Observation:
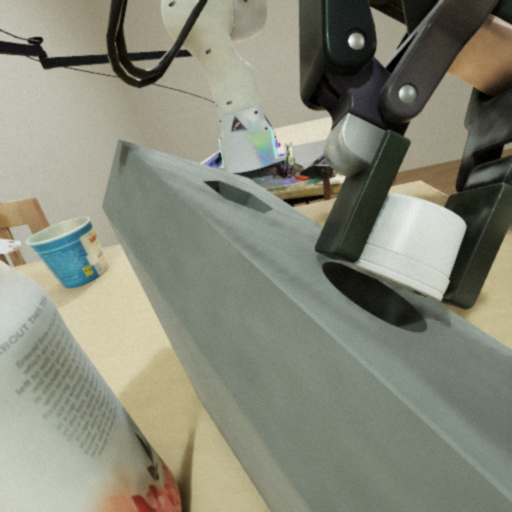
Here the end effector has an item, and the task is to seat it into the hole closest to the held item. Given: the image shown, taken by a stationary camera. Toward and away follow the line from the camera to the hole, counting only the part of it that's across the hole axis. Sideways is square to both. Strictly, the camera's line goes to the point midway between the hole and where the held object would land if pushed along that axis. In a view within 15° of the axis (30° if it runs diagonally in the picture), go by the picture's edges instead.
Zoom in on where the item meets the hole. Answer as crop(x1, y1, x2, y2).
crop(280, 200, 460, 380)
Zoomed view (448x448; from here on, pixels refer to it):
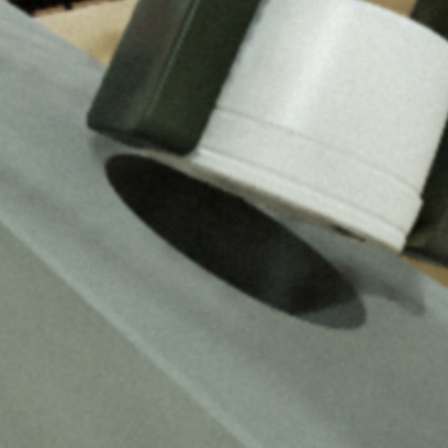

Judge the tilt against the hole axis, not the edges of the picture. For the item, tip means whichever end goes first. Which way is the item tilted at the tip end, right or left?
Right

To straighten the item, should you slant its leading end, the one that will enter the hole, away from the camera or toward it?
away

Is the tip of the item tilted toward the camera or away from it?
toward

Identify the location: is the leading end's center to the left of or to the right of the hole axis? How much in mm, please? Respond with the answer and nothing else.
Right, 0.5 mm

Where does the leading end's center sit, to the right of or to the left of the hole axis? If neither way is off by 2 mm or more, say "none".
none
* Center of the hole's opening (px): (230, 230)
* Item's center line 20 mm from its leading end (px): (322, 53)
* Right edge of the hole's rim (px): (367, 316)
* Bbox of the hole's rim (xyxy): [105, 153, 367, 329]
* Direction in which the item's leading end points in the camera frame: [-0.39, 0.92, 0.04]
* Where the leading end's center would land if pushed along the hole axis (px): (234, 232)
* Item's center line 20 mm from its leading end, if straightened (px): (352, 60)
